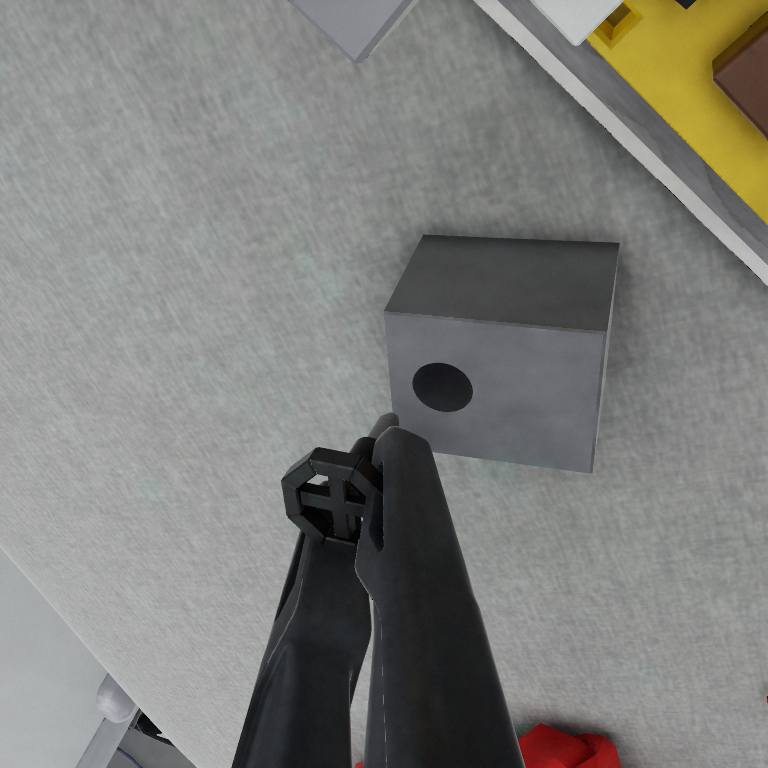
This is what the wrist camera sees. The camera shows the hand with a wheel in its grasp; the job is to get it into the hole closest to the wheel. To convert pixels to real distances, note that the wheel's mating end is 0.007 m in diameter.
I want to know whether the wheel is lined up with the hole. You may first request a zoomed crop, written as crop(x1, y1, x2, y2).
crop(270, 280, 550, 560)
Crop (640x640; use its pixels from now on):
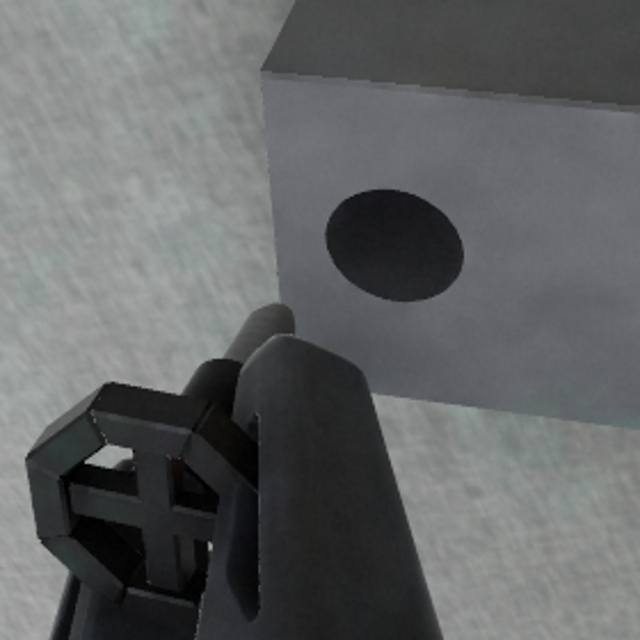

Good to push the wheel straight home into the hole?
No. Tilt the wheel's tail end 5.3° to the right and 2.1° away from the viewer, pivoting on its leading end. Move the wheel 7.0 mm to the right. Then push it straight in.

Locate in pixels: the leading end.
x=280, y=314

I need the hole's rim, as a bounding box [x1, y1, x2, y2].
[325, 189, 463, 301]

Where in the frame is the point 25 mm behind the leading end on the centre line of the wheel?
x=166, y=503

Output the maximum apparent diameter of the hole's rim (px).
142 px

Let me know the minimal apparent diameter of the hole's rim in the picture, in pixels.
108 px

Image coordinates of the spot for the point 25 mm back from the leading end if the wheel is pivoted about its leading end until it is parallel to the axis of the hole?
x=191, y=523

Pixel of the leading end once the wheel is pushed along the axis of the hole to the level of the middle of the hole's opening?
x=325, y=207
